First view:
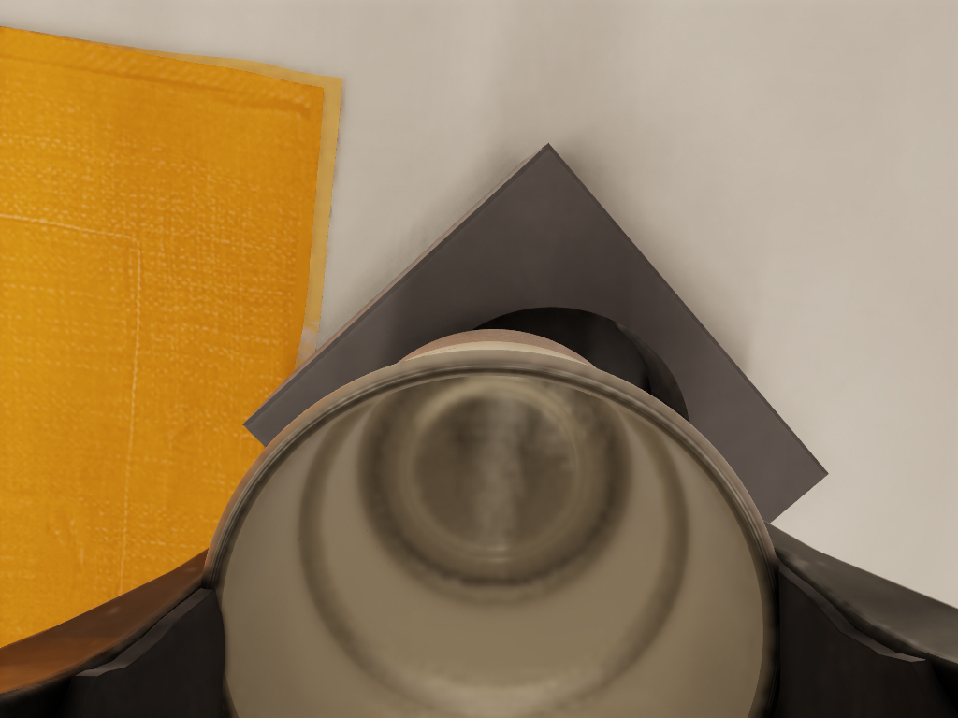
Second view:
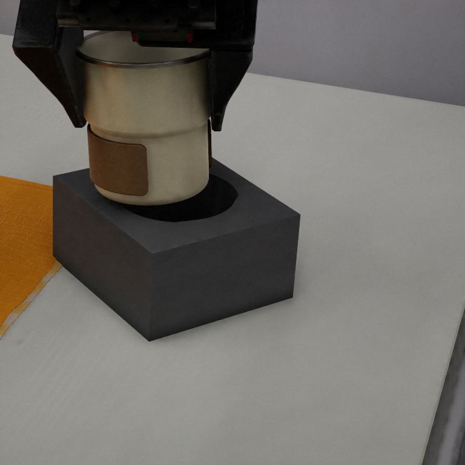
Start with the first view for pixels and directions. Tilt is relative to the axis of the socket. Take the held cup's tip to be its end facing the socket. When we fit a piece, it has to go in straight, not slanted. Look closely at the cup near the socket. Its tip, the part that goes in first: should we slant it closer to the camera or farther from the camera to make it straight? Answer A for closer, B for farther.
A
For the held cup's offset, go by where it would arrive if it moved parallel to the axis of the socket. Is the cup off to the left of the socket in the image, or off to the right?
It's off to the left.
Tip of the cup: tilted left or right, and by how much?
Right by 4°
